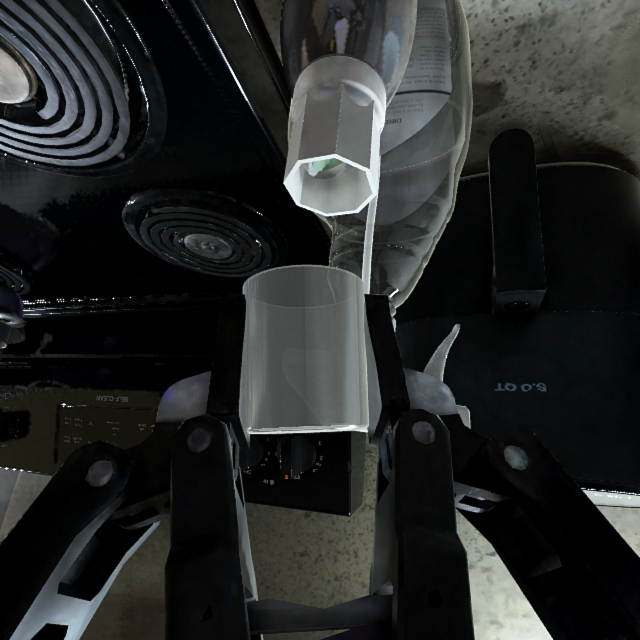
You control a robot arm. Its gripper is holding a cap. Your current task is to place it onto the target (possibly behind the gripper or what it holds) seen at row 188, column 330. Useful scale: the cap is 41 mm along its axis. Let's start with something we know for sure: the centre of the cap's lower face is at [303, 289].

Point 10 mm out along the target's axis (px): [327, 214]
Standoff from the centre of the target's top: 34.5 mm
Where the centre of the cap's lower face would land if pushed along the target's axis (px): [314, 194]
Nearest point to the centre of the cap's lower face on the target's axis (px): [320, 285]
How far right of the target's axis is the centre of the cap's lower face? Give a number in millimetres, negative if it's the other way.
-4.8
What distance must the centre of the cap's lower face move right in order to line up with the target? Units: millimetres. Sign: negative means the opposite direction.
+4.8
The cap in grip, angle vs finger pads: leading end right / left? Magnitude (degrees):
0 degrees
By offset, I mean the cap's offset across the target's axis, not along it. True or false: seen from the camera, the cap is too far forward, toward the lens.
False
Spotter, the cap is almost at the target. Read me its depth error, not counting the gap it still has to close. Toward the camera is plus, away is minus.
-4.1 mm
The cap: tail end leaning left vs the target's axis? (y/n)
No
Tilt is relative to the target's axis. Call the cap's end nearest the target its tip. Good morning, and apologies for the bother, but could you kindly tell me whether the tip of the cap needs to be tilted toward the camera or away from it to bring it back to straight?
Away
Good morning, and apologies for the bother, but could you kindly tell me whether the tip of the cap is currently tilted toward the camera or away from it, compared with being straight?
Toward
